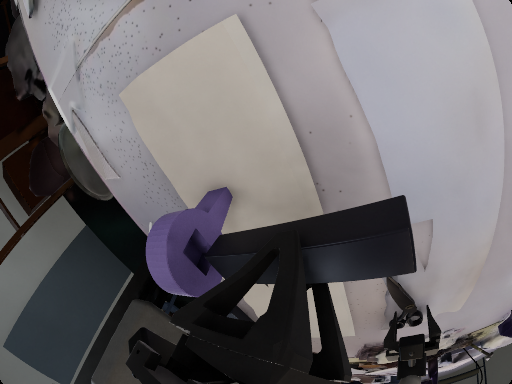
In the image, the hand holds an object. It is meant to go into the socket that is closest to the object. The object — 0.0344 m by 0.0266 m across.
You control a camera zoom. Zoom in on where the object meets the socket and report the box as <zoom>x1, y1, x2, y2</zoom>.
<zoom>110, 104, 390, 384</zoom>
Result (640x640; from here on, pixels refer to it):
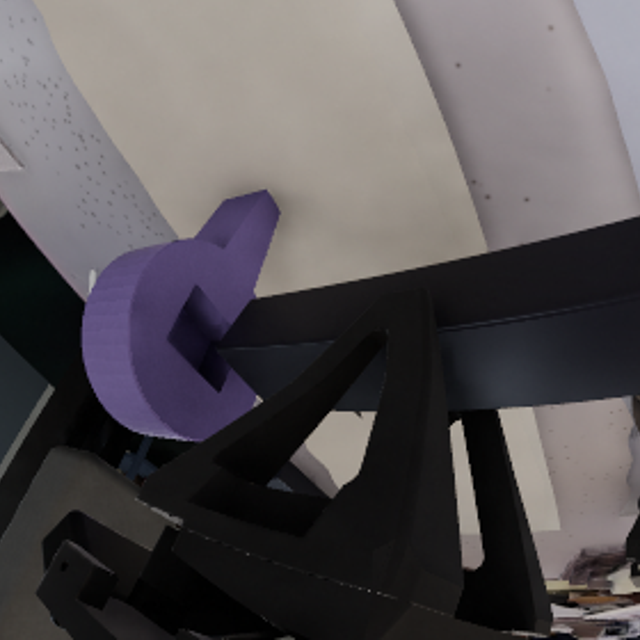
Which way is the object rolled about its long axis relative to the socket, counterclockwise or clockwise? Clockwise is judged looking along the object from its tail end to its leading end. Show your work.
Across its leading end, its midline runs from (241, 380) to (276, 329)
Matched to the socket, that would run from (244, 383) to (273, 326)
So it's rolled about 7° clockwise
Answer: clockwise
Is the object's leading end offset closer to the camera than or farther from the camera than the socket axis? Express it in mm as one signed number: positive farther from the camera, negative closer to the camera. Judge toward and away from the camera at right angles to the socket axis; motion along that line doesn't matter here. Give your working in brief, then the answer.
Leading end at (259, 354), socket at (207, 339)
Gap along the axis ≈ 20.9 mm
Pushed straight in, it lands at (217, 355)
Its miss has a component of 8.5 px farther from the camera
Scale that way ≈ 1.64 px/mm
Offset = 8.5 / 1.64 = 5.2 mm
Answer: 5.2
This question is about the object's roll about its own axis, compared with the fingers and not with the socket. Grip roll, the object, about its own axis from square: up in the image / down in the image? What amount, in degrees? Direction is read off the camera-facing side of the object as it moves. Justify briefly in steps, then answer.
Across its leading end, its midline runs from (241, 380) to (276, 329)
Square in the fingers, that would run from (243, 382) to (273, 326)
So it's rolled about 6° up in the image
Answer: up, 6 deg
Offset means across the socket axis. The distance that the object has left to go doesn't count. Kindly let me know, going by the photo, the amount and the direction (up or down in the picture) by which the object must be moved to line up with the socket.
Up, 6.6 mm
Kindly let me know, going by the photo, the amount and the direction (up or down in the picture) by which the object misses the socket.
Down, 6.6 mm
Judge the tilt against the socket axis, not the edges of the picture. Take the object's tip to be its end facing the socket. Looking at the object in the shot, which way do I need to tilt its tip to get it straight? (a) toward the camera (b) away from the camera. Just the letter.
a
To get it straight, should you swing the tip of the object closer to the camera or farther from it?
closer
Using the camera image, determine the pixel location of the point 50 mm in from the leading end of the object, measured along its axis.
(364, 347)
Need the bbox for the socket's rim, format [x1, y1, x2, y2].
[165, 282, 242, 394]
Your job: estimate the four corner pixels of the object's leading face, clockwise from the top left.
(250, 297), (300, 358), (269, 409), (212, 348)
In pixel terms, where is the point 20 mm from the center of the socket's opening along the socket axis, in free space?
(247, 337)
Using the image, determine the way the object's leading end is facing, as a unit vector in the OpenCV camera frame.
[-0.75, 0.25, 0.61]
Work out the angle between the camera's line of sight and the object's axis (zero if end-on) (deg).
40 deg
